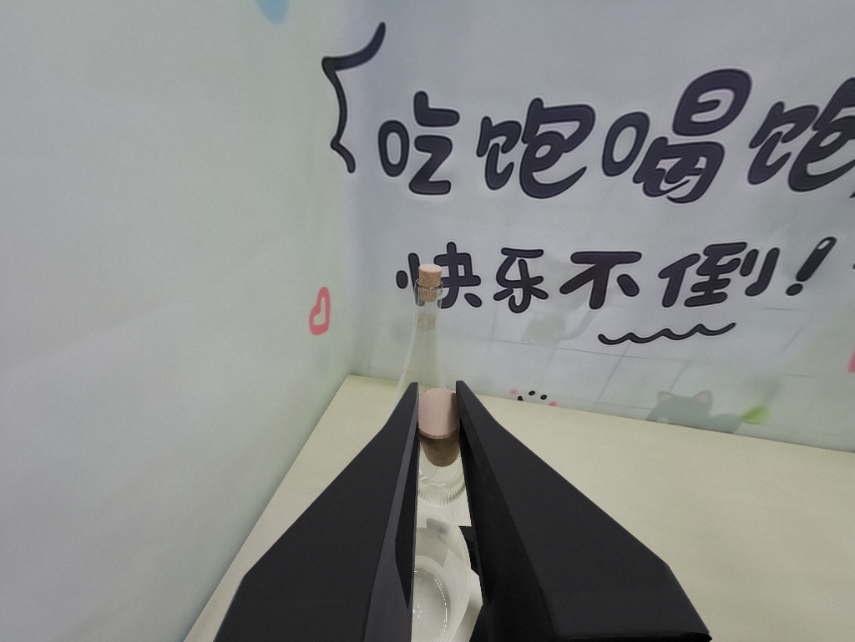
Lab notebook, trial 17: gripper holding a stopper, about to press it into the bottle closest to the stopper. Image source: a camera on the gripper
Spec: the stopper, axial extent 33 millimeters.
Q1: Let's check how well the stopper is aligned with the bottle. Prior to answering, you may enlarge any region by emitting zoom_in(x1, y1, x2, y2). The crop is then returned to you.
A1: zoom_in(350, 370, 490, 510)
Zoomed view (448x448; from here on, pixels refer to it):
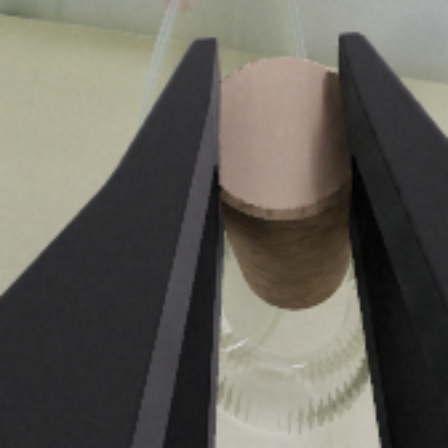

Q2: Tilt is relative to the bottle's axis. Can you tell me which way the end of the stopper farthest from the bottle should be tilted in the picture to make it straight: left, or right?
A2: Right

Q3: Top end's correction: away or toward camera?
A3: away

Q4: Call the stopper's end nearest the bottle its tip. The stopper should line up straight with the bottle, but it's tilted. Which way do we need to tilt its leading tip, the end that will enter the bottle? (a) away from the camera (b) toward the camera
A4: b

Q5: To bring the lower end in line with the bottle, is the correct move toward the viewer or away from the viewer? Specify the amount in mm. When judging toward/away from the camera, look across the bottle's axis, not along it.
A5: 1 mm toward

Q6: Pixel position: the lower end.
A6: (294, 253)

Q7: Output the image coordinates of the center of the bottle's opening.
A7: (287, 277)

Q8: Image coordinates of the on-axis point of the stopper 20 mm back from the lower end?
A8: (287, 183)

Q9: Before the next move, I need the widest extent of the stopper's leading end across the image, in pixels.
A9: 114

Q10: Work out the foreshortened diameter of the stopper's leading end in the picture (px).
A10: 111

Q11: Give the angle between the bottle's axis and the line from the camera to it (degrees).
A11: 31

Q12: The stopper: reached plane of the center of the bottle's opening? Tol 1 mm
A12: no

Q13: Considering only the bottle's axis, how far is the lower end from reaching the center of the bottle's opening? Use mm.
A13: 6 mm

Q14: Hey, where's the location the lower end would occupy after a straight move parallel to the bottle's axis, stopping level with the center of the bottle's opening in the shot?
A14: (291, 274)

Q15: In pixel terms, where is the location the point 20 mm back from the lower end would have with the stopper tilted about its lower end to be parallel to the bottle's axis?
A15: (307, 167)

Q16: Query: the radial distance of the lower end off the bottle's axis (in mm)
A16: 1
